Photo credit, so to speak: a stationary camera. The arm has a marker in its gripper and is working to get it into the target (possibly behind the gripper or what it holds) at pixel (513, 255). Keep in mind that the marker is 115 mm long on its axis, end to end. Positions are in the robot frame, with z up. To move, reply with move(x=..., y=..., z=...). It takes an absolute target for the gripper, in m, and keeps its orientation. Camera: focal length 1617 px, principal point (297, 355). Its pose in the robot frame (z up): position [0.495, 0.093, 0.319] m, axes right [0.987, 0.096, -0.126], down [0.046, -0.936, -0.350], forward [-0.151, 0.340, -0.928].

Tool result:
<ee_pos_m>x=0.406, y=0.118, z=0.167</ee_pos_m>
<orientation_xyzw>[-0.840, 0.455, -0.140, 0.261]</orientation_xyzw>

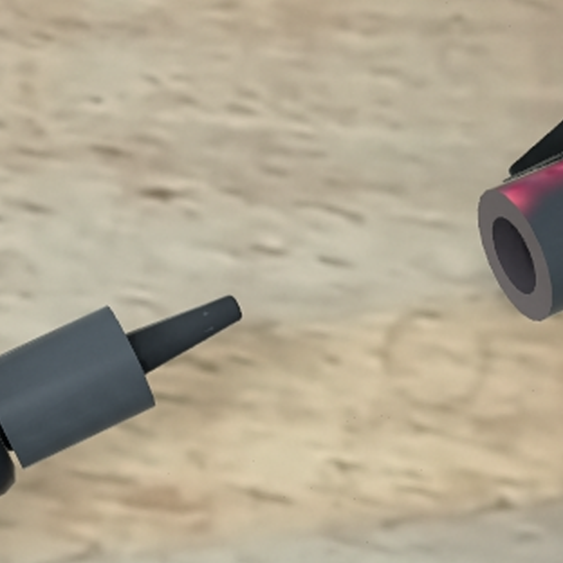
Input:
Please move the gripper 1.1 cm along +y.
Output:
move(x=0.406, y=0.129, z=0.167)
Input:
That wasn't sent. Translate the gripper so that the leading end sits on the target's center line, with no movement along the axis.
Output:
move(x=0.410, y=0.112, z=0.167)
